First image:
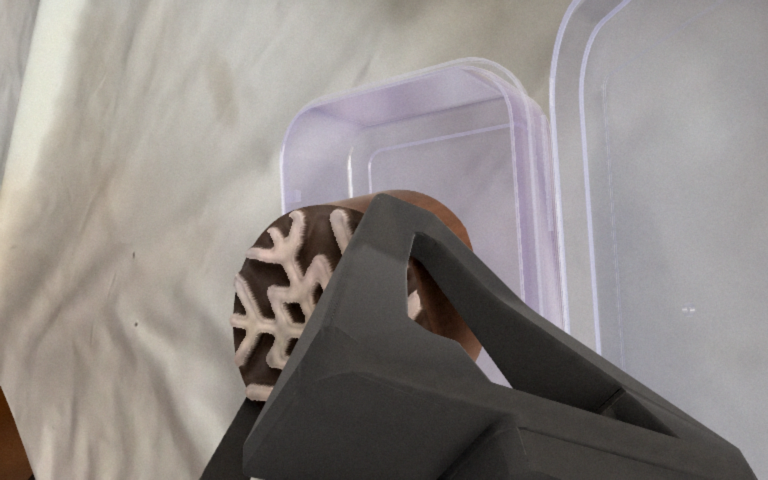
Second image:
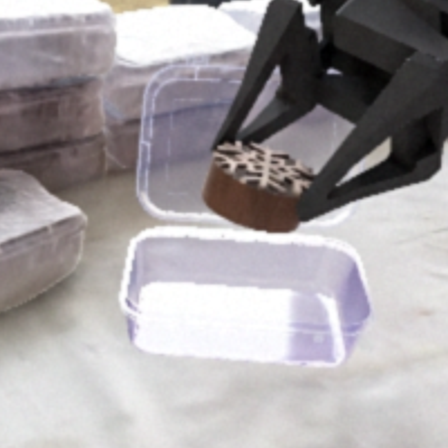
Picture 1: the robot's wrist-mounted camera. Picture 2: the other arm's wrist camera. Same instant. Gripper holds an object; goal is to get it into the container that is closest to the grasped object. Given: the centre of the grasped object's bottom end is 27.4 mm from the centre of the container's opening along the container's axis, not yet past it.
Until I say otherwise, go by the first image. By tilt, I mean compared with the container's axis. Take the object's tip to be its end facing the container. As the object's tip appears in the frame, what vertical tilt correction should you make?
Tip tilted down
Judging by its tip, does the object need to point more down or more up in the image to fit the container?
down
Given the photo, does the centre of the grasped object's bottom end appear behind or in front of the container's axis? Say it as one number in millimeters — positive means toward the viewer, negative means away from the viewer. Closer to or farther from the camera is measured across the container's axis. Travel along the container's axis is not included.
+21.1
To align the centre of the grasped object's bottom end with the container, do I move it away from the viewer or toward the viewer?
Away
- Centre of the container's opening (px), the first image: [389, 304]
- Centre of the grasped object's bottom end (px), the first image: [389, 304]
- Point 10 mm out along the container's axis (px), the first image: [368, 307]
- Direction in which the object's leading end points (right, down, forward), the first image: [0.57, -0.15, 0.81]
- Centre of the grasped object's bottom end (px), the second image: [249, 207]
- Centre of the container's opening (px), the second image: [245, 272]
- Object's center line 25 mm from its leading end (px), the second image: [264, 162]
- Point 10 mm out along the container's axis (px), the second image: [248, 256]
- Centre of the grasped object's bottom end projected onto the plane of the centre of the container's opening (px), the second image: [241, 252]
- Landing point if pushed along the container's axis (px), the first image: [448, 296]
